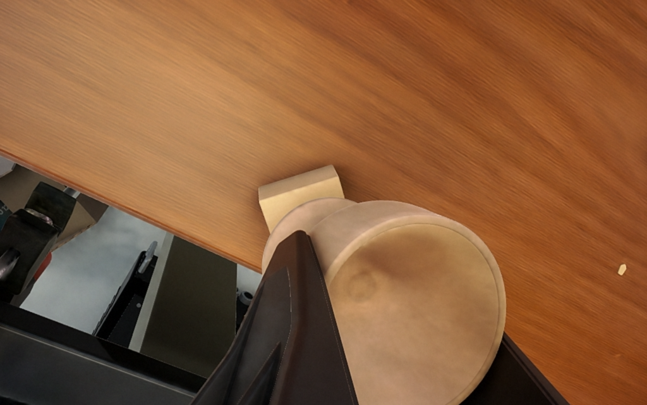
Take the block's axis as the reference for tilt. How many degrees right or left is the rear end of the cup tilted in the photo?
14° right.
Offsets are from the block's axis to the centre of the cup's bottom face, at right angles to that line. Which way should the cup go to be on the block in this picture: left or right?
left
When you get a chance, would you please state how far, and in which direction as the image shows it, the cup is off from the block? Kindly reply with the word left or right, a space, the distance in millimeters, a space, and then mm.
right 1.8 mm
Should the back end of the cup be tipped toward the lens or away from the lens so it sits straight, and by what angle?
Away from the lens, 10°
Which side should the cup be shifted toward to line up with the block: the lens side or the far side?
the lens side
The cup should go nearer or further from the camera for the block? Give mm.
Nearer, 2.4 mm.
